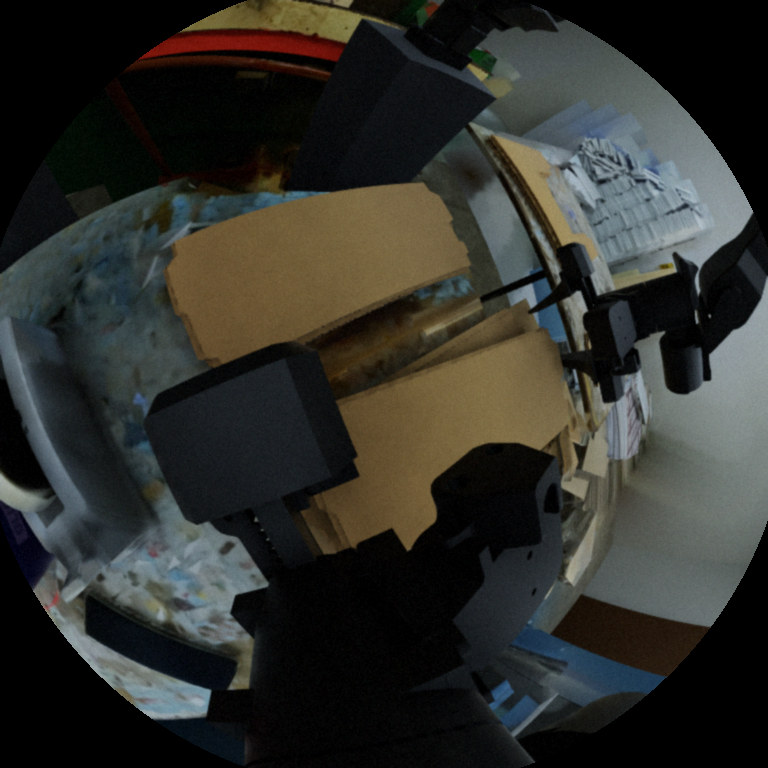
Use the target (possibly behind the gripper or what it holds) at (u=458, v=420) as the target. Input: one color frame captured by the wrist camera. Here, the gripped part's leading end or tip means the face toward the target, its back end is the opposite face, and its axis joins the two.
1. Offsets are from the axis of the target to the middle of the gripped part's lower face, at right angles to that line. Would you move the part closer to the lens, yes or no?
Yes
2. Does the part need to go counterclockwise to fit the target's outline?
Yes
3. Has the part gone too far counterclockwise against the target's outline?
No
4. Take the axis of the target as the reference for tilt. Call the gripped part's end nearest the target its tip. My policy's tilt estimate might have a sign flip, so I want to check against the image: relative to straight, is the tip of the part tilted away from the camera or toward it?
The tip is tilted away from the camera.
